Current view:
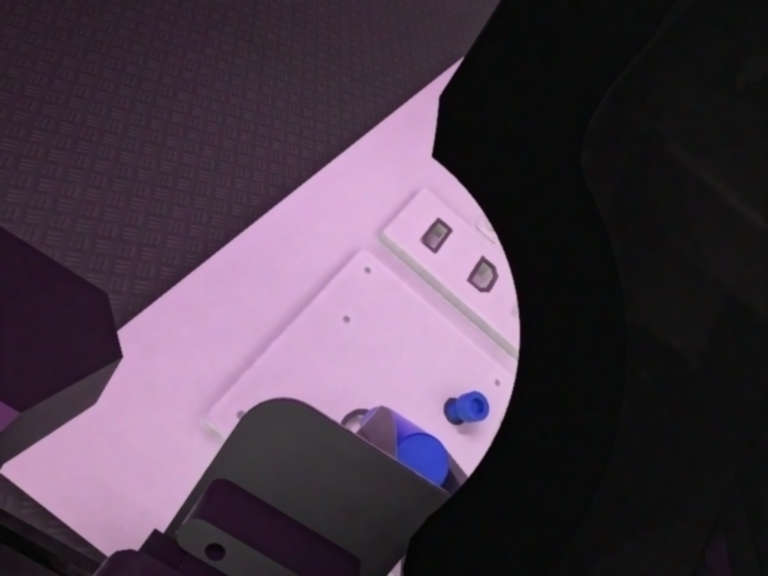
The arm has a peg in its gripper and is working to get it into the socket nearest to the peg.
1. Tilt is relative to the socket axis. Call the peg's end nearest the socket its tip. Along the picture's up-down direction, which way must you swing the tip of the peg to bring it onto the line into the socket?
Downward
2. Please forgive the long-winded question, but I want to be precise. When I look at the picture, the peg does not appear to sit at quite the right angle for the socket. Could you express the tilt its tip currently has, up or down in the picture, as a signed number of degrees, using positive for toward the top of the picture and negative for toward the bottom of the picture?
+13°
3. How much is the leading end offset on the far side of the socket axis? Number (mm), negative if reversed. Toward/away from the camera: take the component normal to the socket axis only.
-1.0
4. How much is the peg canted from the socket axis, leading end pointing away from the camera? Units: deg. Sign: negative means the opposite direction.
14
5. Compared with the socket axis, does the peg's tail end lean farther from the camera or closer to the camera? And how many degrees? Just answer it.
Closer, 14 deg
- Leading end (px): (380, 427)
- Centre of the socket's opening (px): (362, 435)
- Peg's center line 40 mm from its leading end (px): (409, 455)
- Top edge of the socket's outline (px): (358, 415)
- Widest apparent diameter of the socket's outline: 43 px
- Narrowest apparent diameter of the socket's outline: 37 px
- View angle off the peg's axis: 16 deg
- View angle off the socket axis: 21 deg
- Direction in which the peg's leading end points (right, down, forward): [-0.21, 0.15, 0.97]
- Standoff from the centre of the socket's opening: 23.4 mm
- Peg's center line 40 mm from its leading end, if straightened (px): (432, 415)
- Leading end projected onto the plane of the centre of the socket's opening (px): (359, 433)
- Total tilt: 19 deg
